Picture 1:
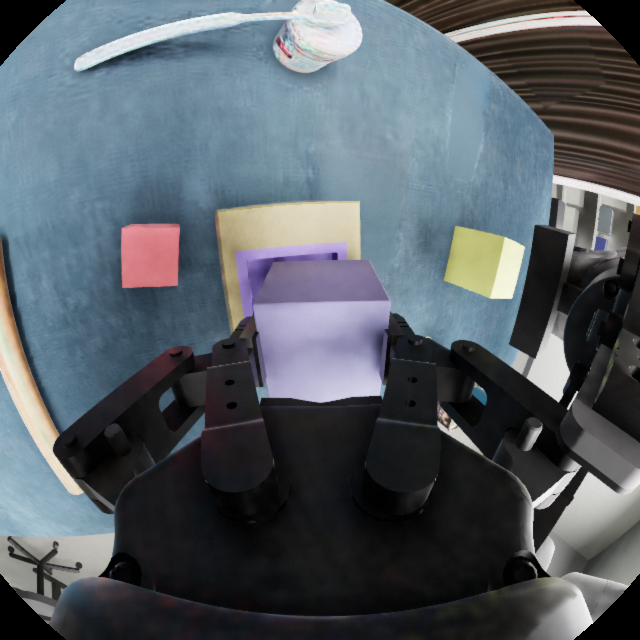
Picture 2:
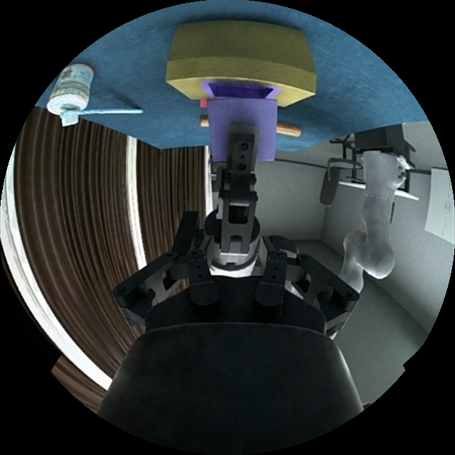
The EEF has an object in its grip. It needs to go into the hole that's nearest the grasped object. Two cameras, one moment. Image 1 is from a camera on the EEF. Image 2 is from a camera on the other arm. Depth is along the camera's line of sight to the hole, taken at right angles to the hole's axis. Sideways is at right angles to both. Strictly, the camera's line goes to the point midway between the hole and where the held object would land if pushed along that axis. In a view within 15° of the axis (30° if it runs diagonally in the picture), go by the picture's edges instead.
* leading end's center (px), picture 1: [322, 303]
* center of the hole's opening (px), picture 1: [295, 299]
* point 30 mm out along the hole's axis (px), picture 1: [303, 318]
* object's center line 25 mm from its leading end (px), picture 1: [322, 326]
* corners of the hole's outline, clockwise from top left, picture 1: [246, 260], [337, 252], [339, 333], [257, 343]
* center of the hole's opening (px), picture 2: [239, 92]
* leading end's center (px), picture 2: [240, 98]
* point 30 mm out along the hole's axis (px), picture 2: [237, 121]
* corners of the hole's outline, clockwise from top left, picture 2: [207, 83], [274, 88], [262, 100], [214, 96]
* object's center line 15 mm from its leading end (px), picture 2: [241, 114]
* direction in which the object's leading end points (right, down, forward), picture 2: [-0.06, -0.70, -0.71]
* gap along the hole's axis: 10.0 mm
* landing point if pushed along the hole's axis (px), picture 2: [241, 88]
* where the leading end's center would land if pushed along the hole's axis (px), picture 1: [318, 297]
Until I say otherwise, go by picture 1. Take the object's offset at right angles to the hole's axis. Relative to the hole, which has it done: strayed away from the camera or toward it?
away
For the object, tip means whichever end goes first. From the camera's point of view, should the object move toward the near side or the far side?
Toward the near side.
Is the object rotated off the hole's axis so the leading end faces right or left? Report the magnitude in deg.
right, 13°
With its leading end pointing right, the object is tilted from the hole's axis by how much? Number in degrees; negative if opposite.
+13
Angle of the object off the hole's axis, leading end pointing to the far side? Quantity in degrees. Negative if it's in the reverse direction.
-1
